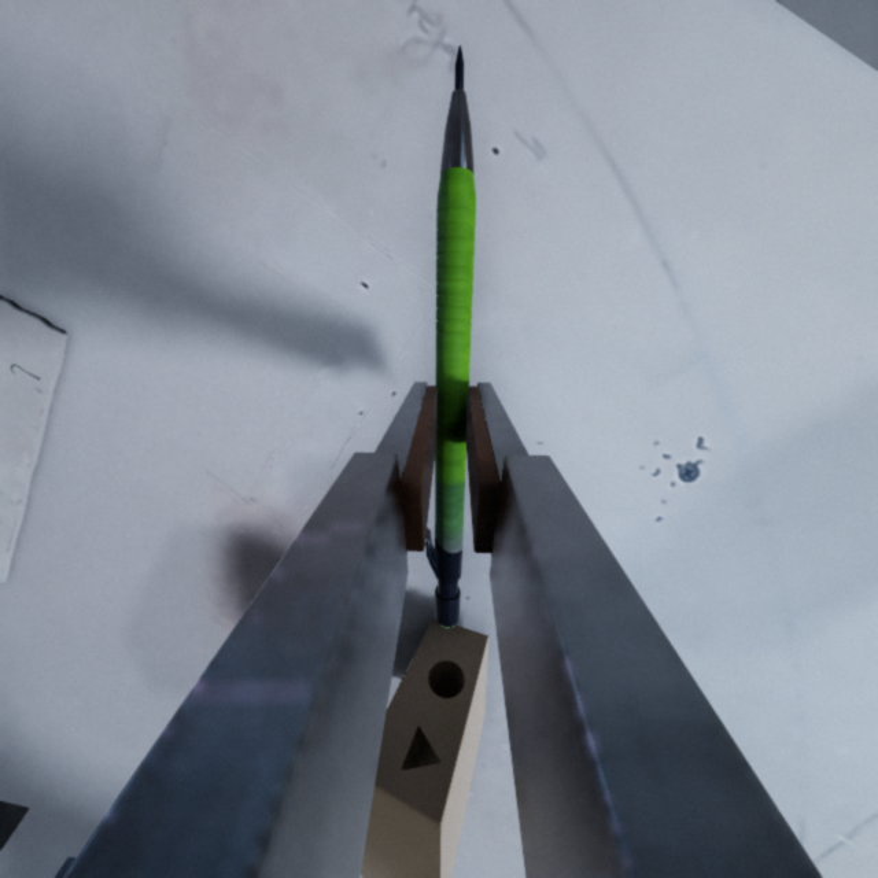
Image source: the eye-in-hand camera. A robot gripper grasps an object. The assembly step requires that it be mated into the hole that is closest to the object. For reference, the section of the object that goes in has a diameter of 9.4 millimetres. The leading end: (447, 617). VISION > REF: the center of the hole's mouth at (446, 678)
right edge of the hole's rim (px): (464, 679)
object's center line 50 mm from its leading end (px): (449, 498)
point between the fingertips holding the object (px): (451, 408)
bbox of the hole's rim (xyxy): [428, 660, 464, 698]
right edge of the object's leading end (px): (459, 617)
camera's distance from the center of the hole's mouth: 13.7 cm
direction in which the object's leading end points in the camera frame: [-0.01, 0.96, 0.29]
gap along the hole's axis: 20.9 mm
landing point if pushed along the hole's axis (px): (446, 663)
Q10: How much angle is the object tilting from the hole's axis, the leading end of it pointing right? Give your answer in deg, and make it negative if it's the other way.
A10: -0.4
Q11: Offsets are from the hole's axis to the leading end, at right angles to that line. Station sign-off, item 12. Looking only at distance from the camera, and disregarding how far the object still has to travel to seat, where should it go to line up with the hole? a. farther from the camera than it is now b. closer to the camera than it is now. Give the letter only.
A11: b
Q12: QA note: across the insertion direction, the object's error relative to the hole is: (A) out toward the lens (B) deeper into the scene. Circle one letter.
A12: B
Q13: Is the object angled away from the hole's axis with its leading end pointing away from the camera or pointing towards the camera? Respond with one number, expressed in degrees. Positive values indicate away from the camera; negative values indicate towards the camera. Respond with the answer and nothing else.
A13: +5.6
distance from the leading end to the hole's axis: 5.7 mm
